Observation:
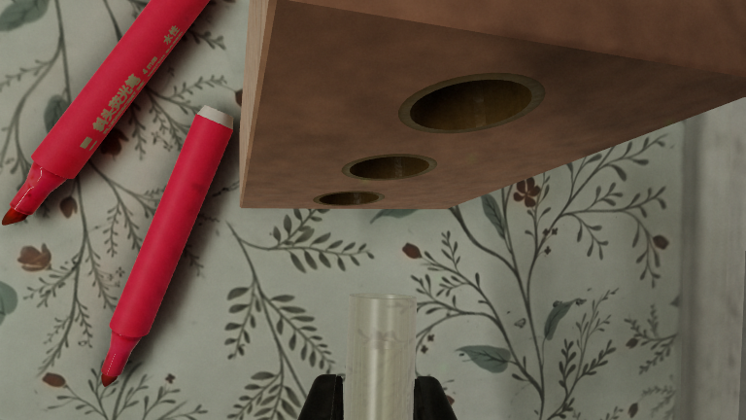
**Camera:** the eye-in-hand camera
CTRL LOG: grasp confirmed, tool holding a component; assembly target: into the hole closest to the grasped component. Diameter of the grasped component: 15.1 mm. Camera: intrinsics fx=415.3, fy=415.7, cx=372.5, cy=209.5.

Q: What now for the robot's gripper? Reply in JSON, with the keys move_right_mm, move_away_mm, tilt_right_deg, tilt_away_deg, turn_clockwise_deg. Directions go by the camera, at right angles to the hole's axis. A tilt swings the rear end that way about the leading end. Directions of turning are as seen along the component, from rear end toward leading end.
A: {"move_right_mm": 3.2, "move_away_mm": -2.4, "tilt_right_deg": 6, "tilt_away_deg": -2, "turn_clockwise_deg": 0}
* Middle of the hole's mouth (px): (389, 168)
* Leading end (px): (383, 295)
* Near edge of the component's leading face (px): (382, 298)
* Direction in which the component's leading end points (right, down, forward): [0.04, -0.99, 0.13]
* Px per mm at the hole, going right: 4.4
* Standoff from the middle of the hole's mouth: 2.84 cm
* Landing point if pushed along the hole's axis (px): (375, 172)
